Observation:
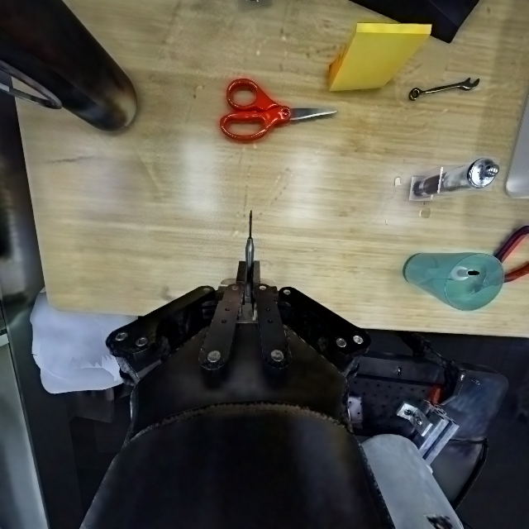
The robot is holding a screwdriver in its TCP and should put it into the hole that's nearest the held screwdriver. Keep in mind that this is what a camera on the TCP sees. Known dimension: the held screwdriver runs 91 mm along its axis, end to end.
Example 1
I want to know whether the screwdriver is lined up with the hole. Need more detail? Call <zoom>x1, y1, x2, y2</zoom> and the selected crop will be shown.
<zoom>190, 240, 290, 340</zoom>
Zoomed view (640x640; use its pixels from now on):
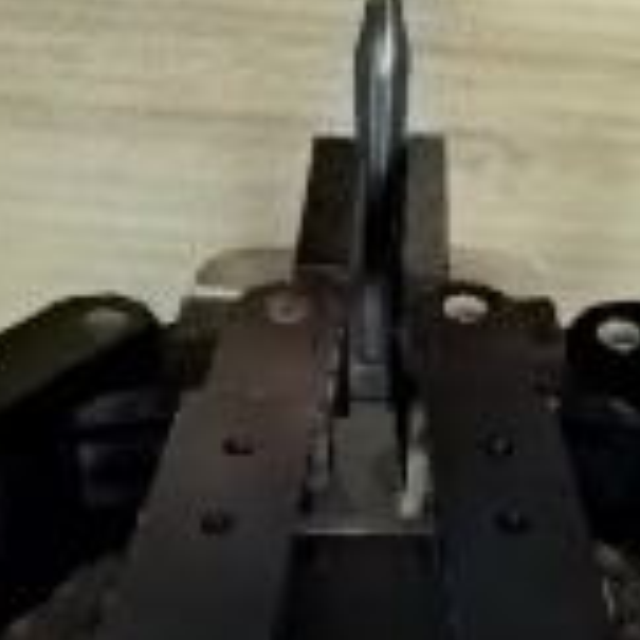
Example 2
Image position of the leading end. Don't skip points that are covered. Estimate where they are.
(372, 388)
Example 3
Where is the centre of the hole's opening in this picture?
(414, 465)
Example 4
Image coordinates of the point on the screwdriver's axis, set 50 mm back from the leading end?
(381, 110)
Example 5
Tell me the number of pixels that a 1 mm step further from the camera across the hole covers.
4.1
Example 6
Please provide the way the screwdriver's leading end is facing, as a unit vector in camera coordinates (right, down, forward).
[-0.07, 0.86, 0.50]
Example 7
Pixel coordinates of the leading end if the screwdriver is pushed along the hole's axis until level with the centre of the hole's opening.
(391, 503)
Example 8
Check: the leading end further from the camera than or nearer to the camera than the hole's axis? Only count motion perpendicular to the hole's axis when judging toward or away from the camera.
Nearer
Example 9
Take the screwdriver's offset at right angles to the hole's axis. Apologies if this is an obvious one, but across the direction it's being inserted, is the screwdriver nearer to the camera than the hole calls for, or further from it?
nearer
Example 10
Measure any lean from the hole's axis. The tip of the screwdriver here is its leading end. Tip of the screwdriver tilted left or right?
Left
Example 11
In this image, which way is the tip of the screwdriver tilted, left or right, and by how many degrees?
Left, 8 degrees
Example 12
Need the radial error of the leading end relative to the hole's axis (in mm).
9.2 mm
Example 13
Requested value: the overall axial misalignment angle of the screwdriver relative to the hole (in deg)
8°
